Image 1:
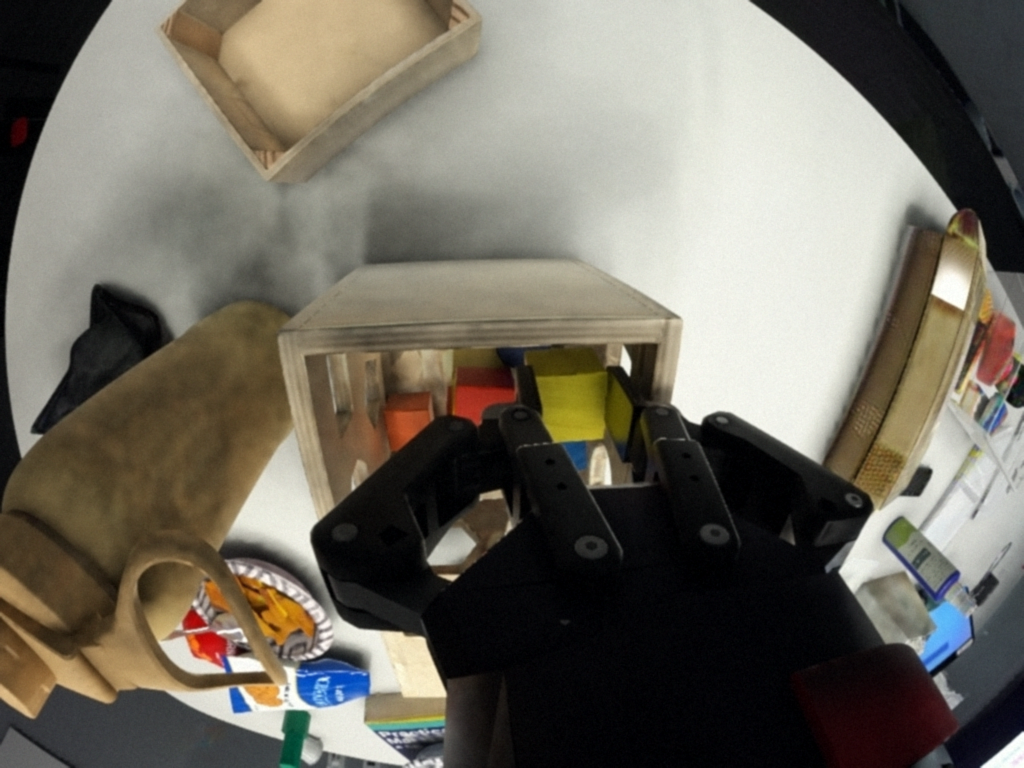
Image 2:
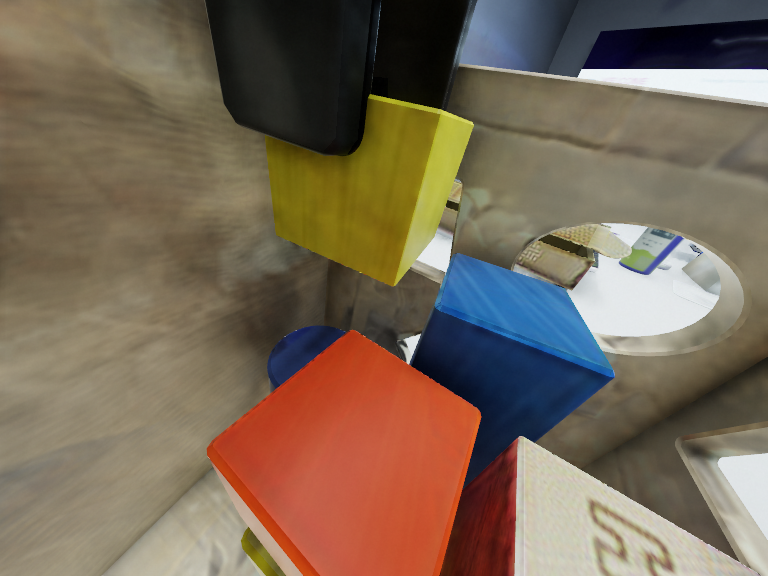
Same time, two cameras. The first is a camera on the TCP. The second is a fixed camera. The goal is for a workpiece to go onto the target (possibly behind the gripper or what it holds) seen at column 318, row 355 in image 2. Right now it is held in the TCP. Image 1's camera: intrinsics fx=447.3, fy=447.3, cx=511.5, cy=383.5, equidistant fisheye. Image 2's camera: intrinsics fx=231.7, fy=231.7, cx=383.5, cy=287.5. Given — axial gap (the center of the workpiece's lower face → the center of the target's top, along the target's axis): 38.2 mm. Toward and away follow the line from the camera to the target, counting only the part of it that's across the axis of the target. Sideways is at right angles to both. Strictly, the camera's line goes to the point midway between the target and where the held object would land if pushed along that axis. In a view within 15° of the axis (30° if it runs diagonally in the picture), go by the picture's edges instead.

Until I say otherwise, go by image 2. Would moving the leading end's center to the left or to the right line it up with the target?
Left
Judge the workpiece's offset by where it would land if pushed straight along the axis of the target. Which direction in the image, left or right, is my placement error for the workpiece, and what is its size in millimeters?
Right, 9 mm
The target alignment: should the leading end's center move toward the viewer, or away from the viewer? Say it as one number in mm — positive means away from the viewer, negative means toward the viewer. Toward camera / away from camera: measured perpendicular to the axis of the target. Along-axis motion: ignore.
-6
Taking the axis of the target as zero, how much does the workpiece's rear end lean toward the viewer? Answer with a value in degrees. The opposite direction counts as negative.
4
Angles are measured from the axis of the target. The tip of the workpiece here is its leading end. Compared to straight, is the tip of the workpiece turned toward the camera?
No
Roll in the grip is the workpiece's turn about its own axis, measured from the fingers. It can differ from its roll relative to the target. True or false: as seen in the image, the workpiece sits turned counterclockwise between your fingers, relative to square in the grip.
True
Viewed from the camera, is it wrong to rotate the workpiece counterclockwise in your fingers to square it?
Yes
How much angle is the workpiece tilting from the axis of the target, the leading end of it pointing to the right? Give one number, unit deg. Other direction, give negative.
1
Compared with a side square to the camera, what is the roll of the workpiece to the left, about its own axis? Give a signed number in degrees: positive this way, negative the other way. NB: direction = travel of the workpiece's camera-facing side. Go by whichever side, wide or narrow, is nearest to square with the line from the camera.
26
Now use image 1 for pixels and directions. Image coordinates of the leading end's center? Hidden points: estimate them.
x=558, y=379
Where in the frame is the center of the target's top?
x=523, y=344
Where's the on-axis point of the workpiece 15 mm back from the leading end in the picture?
x=563, y=395
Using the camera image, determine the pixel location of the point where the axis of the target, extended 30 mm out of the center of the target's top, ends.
x=532, y=365
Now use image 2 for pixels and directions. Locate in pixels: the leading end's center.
x=364, y=237
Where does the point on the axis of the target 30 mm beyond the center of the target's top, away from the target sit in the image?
x=323, y=274
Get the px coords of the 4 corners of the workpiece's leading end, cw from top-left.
x=274, y=236, x=347, y=206, x=434, y=238, x=393, y=289
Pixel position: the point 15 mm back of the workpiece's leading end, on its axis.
x=374, y=173
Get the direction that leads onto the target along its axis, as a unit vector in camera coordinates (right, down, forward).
[-0.19, 0.82, 0.54]
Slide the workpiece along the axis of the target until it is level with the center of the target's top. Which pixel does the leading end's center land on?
x=348, y=342
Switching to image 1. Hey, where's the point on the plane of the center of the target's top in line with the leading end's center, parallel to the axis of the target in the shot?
x=543, y=350
